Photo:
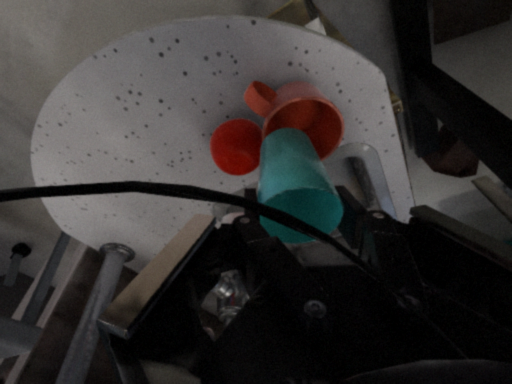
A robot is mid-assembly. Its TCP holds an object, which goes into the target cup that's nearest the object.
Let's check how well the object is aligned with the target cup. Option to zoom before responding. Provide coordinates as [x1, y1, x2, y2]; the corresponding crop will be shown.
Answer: [210, 60, 390, 240]
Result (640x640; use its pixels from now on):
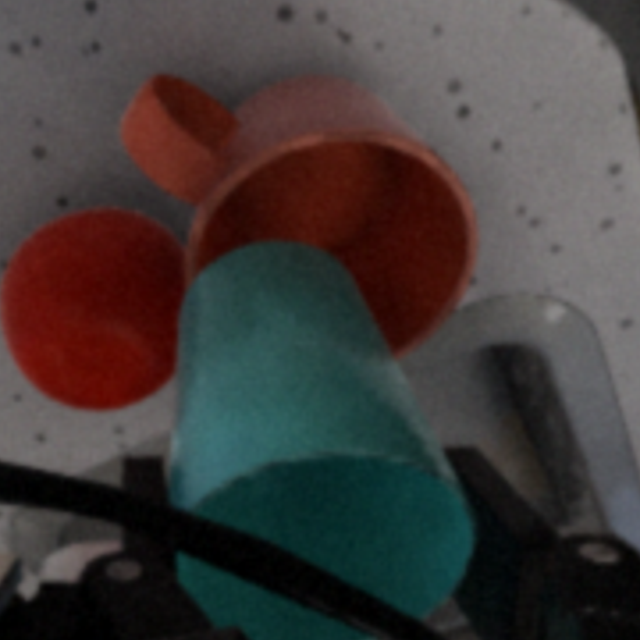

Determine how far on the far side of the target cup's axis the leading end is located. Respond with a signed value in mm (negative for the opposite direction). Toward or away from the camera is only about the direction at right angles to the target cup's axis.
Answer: 5.7

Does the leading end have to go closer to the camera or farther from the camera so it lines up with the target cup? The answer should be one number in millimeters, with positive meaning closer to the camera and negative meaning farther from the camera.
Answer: 5.7

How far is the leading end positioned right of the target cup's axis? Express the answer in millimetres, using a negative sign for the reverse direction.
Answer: -13.7

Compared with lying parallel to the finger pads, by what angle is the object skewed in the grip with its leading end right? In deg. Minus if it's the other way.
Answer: 1
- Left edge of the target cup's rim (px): (198, 301)
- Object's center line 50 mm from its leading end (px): (304, 493)
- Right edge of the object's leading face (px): (360, 295)
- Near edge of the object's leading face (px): (251, 240)
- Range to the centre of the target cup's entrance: 19.8 cm
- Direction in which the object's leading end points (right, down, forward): [-0.04, -0.70, 0.71]
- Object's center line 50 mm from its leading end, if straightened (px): (297, 494)
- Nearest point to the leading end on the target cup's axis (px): (332, 278)
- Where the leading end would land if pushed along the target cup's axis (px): (267, 308)
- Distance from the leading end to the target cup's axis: 14.8 mm
